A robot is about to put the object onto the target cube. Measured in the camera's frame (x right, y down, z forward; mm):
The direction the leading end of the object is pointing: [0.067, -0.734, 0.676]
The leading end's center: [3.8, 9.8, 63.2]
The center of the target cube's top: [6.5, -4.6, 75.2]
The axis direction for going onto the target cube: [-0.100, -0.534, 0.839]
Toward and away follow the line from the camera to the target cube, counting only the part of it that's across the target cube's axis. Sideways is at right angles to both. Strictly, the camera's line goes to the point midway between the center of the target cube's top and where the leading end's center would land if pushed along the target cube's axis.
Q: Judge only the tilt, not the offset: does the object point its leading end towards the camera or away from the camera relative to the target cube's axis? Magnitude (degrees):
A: towards, 12°
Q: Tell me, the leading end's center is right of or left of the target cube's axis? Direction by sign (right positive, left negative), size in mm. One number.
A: -5.7
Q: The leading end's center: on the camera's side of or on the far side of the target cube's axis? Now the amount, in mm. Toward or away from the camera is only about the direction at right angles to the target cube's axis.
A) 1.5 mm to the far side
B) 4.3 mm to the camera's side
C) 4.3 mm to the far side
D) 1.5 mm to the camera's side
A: C
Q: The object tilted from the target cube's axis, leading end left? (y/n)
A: no
